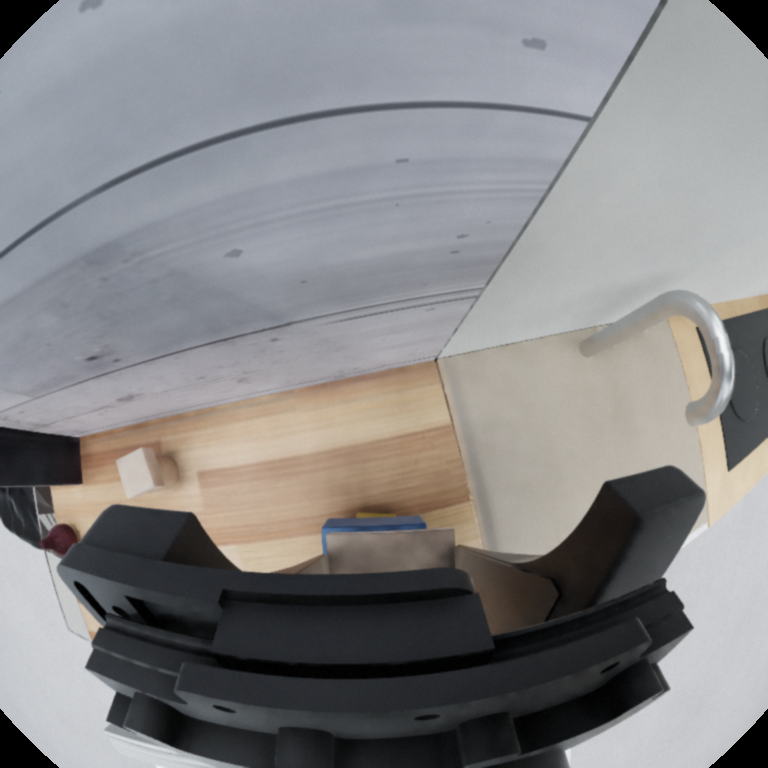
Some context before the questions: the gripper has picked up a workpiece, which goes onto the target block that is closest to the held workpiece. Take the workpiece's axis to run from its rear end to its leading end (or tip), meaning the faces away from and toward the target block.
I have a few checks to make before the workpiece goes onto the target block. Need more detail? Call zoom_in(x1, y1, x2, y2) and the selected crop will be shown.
zoom_in(270, 420, 530, 680)
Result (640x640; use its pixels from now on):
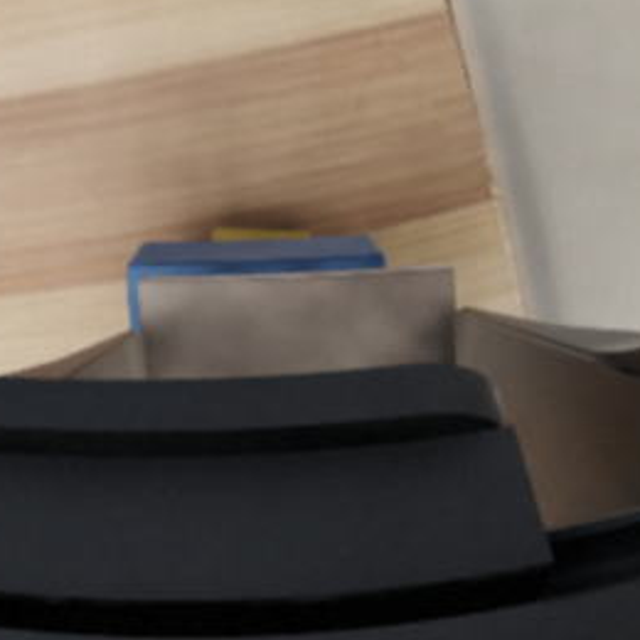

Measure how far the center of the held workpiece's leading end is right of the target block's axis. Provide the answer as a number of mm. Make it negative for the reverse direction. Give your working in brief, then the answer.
Leading end at [298, 340], target block at [258, 320]
Gap along the axis ≈ 21.0 mm
Pushed straight on, it lands at [292, 312]
Its miss has a component of 34.8 px right
Scale that way ≈ 4.49 px/mm
Offset = 34.8 / 4.49 = 7.8 mm
Answer: 7.8

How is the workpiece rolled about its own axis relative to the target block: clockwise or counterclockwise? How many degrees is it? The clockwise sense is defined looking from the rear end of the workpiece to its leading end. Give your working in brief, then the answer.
Across its leading end, its midline runs from [149, 342] to [444, 330]
Matched to the target block, that would run from [149, 343] to [444, 329]
So it's rolled about 0°
Answer: 0°

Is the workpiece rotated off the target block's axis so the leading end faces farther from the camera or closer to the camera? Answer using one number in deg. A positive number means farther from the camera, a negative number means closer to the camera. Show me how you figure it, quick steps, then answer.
Leading end at [298, 340]
10 mm back along its center line: [300, 347]
If it were straight, that would be at [301, 356]
The difference has a component of 8.4 px closer to the camera
At about 4.83 px/mm, that's 8.4 / 4.83 = 1.7 mm
Its rear end leans asin(1.7 / 10) = 10° that way, so its leading end points farther from the camera
Answer: 10

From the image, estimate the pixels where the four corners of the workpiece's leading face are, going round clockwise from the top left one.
[147, 275], [441, 263], [447, 395], [151, 408]

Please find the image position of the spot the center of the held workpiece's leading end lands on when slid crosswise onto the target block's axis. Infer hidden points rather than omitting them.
[259, 349]
